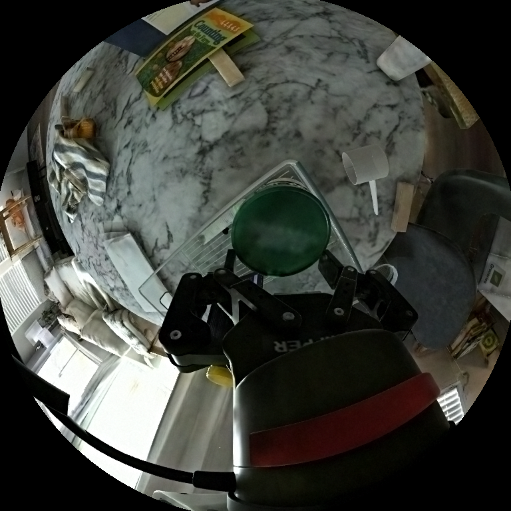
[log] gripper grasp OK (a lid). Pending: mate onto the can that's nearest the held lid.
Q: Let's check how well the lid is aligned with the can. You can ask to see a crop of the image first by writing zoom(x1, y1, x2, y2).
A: zoom(220, 160, 370, 310)
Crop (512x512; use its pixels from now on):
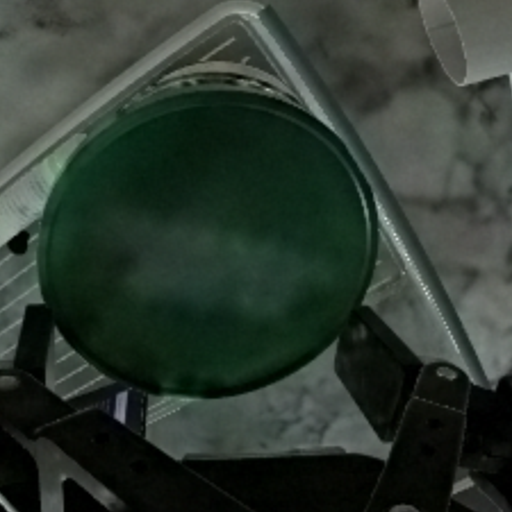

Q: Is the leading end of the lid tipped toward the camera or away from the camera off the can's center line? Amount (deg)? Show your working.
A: Leading end at (210, 254)
10 mm back along its center line: (217, 274)
If it were straight, that would be at (209, 270)
The difference has a component of 3.2 px away from the camera
At about 3.82 px/mm, that's 3.2 / 3.82 = 0.8 mm
Its tail end leans asin(0.8 / 10) = 5° that way, so its leading end points toward the camera
=> toward, 5°

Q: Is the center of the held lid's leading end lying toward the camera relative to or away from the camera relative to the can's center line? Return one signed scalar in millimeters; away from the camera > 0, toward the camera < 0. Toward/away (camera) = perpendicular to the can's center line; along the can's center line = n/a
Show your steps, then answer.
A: Leading end at (210, 254), can at (215, 206)
Gap along the axis ≈ 45.4 mm
Pushed straight on, it lands at (216, 201)
Its miss has a component of 5.0 px toward the camera
Scale that way ≈ 2.95 px/mm
Offset = 5.0 / 2.95 = 1.7 mm
=> -1.7

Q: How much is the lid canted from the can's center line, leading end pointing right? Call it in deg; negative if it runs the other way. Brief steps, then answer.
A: Leading end at (210, 254)
10 mm back along its center line: (217, 274)
If it were straight, that would be at (209, 270)
The difference has a component of 9.2 px right
At about 4.19 px/mm, that's 9.2 / 4.19 = 2.2 mm
Its tail end leans asin(2.2 / 10) = 13° that way, so its leading end points left
=> -13

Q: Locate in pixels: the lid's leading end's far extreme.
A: (191, 387)

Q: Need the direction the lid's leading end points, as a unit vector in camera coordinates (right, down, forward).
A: [-0.04, -0.57, 0.82]

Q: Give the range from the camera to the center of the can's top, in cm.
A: 20.0 cm
